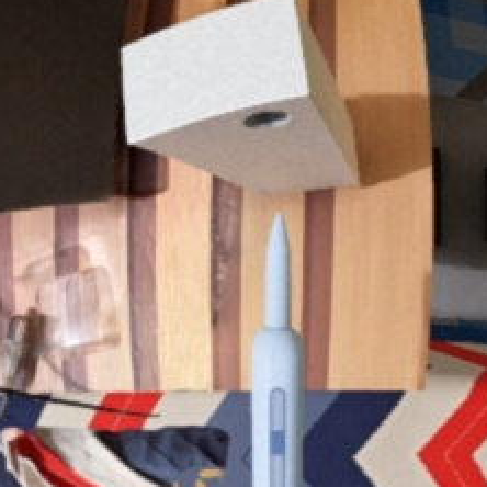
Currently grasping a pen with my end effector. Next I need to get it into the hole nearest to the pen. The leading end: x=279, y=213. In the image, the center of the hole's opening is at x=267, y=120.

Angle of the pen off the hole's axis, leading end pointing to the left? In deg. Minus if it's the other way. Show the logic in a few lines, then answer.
Leading end at x=279, y=213
50 mm back along its center line: x=277, y=423
If it were straight, that would be at x=302, y=418
The difference has a component of 24.6 px to the left
At about 4.09 px/mm, that's 24.6 / 4.09 = 6.0 mm
Its rear end leans asin(6.0 / 50) = 7° that way, so its leading end points to the right
Answer: -7
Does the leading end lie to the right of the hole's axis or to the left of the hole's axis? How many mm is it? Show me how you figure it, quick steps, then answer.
Leading end at x=279, y=213, hole at x=267, y=120
Gap along the axis ≈ 24.0 mm
Pushed straight in, it lands at x=267, y=119
Its miss has a component of 0.5 px to the right
Scale that way ≈ 4.39 px/mm
Offset = 0.5 / 4.39 = 0.1 mm
Answer: right, 0.1 mm
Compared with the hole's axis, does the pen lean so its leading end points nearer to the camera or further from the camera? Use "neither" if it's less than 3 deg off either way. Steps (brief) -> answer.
If it were straight, the pen would be seen about 81° from end-on
It's seen about 76° from end-on
Its rear end leans 81 - 76 = 5° nearer to the camera, so its leading end points further from the camera
Answer: further
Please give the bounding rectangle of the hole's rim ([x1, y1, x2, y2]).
[242, 111, 291, 128]
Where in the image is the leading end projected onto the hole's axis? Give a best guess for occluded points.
x=278, y=213
